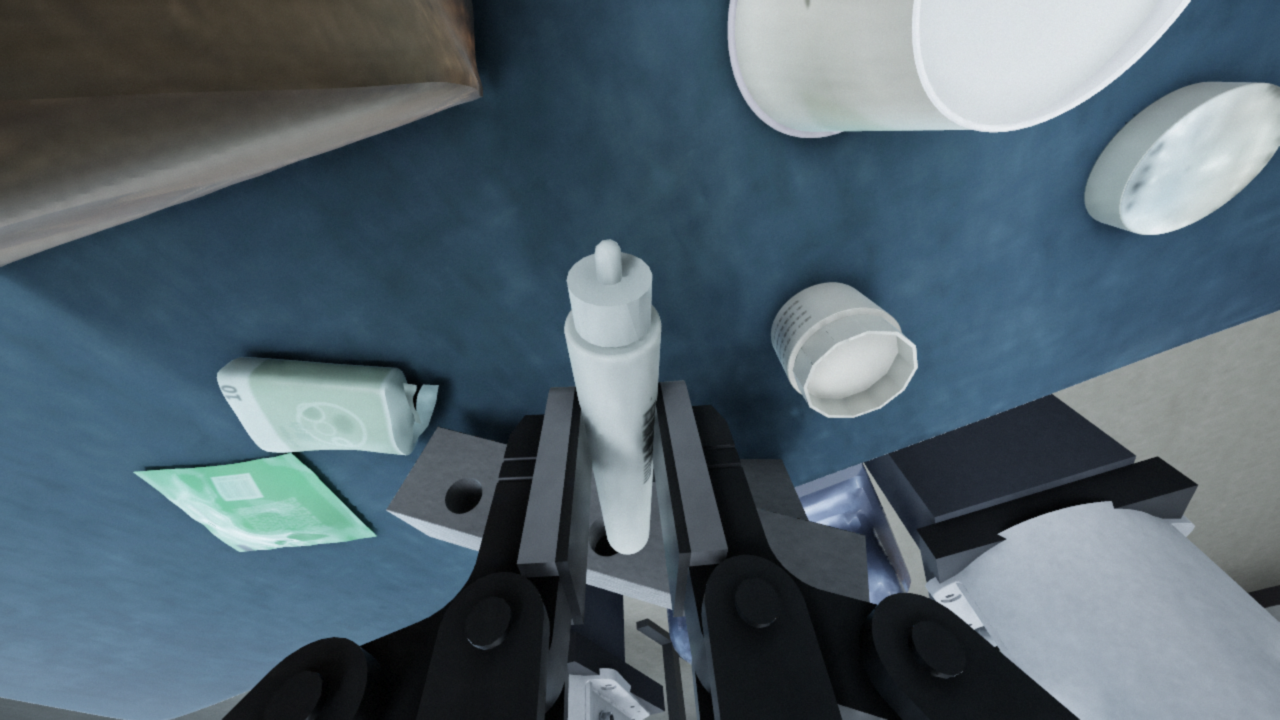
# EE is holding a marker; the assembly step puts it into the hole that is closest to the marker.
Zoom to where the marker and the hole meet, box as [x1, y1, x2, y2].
[510, 430, 700, 620]
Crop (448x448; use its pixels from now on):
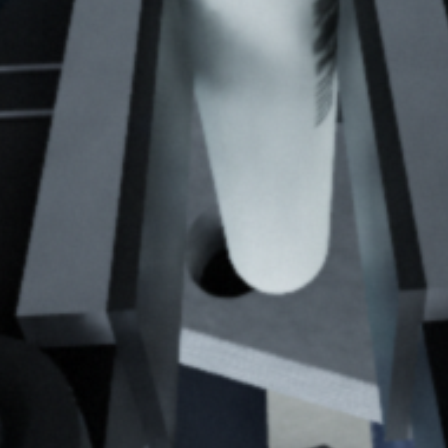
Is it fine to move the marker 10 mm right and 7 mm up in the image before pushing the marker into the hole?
No. That move goes the wrong way. Swing the marker's rear end 3 degrees down in the image, pivoting on its leading end. Shift the marker 10 mm left and 7 mm up in the image. Then slide it straight in.
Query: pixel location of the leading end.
(278, 241)
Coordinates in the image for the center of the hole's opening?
(229, 248)
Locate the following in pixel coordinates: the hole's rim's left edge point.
(184, 248)
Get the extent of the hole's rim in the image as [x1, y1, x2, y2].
[184, 202, 274, 298]
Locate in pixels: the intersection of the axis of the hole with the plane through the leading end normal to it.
(215, 192)
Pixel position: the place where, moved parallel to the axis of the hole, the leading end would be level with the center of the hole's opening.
(283, 291)
